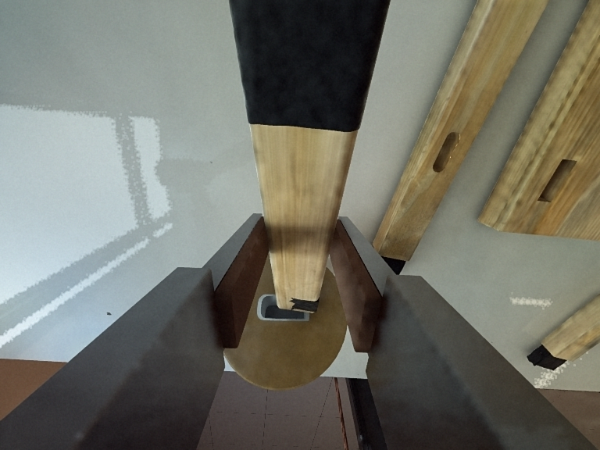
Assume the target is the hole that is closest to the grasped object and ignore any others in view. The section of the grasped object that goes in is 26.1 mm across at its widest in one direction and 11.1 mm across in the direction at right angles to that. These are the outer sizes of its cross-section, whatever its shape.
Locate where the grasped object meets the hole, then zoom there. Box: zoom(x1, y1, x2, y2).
zoom(260, 220, 400, 360)
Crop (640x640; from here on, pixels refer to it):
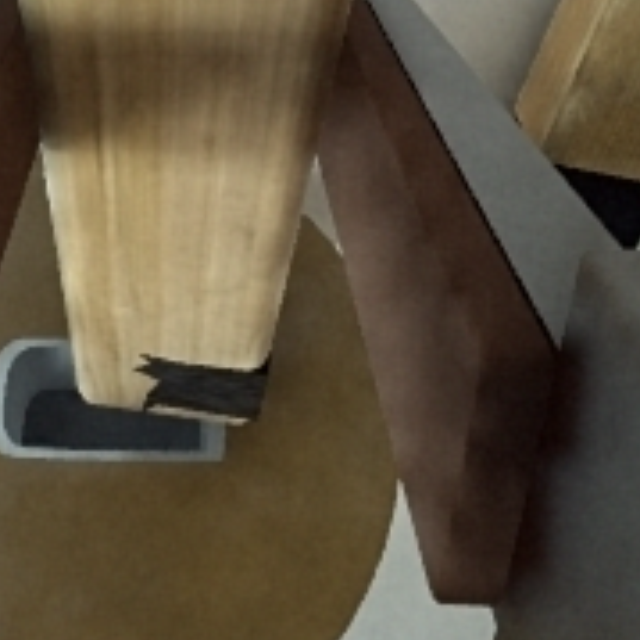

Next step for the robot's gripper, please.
Swing the grasped object's back end 6° down in the image, pivoting on its leading end. Twist it 7° counterclockwise, as seen from its back end. Move the grasped object 9.0 mm left and 1.4 mm down in the image. Then slide it straight in.

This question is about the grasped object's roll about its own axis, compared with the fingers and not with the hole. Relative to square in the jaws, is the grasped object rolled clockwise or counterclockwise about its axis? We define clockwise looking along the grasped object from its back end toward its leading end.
clockwise
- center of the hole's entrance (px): (106, 395)
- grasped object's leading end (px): (168, 381)
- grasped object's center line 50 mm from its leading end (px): (175, 196)
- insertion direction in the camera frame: [-0.03, 0.59, 0.80]
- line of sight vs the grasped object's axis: 21°
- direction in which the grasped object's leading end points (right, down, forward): [-0.03, 0.68, 0.73]
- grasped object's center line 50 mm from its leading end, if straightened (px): (176, 244)
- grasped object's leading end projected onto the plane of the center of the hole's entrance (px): (168, 386)
